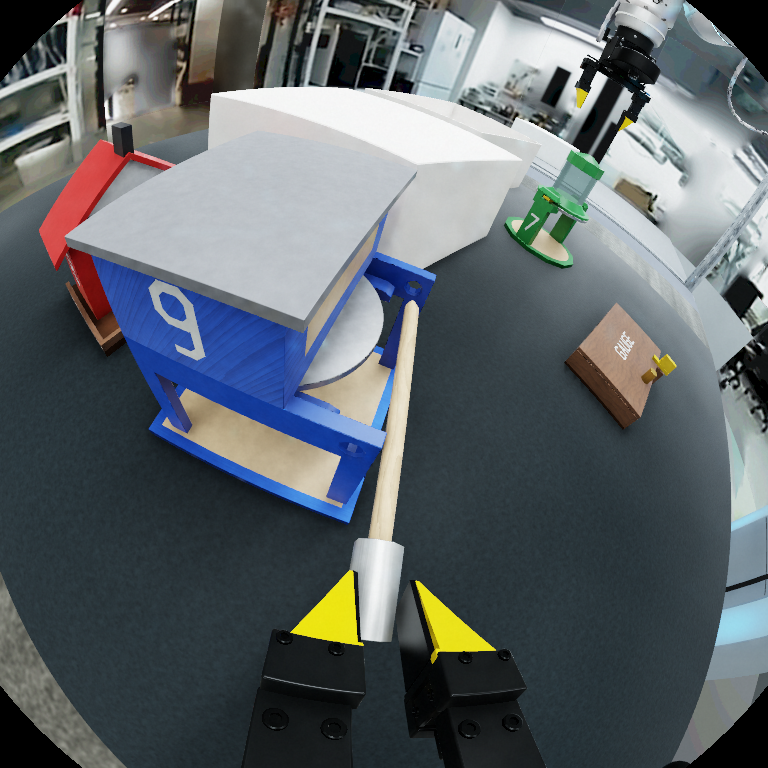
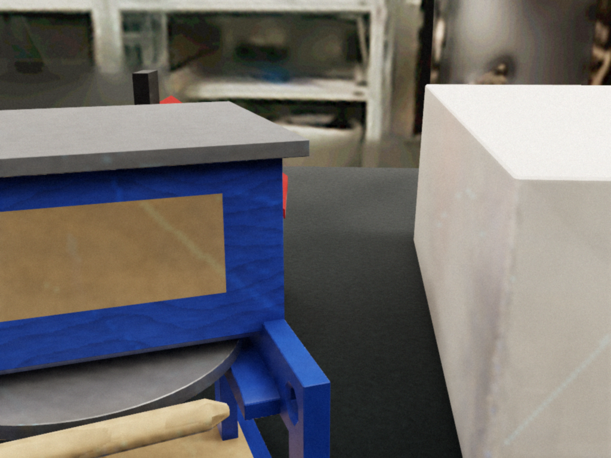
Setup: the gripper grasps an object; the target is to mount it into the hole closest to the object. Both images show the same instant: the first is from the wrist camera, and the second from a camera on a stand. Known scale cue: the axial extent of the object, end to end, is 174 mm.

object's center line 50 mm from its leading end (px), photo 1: (404, 362)
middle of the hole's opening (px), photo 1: (413, 287)
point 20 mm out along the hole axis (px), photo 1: (406, 306)
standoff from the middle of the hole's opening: 19.0 mm
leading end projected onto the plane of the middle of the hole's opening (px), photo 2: (294, 396)
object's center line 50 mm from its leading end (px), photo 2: (30, 455)
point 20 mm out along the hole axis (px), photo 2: (223, 416)
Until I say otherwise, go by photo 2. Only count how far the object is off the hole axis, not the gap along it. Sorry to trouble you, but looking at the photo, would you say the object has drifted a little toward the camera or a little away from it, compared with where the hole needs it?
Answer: toward
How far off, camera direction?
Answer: 4.0 mm too close to the camera.
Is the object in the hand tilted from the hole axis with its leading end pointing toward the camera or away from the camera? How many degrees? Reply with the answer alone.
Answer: away, 8 deg
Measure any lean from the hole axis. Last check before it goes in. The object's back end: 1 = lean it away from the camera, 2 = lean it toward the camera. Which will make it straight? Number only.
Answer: 1
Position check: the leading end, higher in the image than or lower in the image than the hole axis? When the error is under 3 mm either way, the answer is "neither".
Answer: neither
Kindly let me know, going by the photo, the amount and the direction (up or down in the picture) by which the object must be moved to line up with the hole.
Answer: Down, 1.6 mm
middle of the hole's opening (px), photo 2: (291, 403)
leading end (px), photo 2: (228, 409)
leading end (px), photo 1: (412, 302)
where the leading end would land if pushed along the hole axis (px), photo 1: (418, 285)
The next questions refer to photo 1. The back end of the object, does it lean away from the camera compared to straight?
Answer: No
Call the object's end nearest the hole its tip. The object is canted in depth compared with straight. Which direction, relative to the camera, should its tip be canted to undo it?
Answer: Toward the camera
